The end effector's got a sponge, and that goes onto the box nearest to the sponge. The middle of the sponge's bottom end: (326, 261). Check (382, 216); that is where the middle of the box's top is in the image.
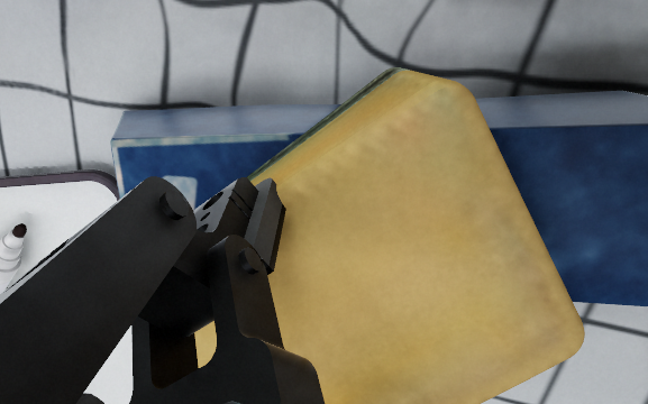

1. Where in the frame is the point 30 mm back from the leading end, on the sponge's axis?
(310, 311)
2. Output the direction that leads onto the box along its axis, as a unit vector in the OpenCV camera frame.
[0.24, -0.41, 0.88]
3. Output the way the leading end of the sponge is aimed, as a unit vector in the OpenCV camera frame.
[0.20, -0.32, 0.93]
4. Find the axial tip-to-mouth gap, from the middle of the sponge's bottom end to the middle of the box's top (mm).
8.8 mm
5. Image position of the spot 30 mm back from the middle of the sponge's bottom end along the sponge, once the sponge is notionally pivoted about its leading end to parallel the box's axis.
(306, 320)
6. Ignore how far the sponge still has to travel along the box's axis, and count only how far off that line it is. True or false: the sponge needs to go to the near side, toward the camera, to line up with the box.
True
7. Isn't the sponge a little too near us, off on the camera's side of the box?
No
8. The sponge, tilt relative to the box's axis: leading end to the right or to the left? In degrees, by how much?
left, 1°
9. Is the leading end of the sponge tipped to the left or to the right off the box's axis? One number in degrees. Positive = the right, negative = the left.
-1
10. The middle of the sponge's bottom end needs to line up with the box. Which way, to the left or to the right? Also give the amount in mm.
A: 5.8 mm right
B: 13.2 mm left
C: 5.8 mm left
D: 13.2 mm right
D
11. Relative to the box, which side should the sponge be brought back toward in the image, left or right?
Right
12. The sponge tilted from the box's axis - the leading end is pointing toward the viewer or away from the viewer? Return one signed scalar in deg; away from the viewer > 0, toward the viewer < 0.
6
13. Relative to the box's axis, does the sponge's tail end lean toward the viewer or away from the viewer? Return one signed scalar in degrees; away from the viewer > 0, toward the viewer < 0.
-6
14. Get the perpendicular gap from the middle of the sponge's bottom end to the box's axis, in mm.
20.7 mm
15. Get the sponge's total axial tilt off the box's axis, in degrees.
6°
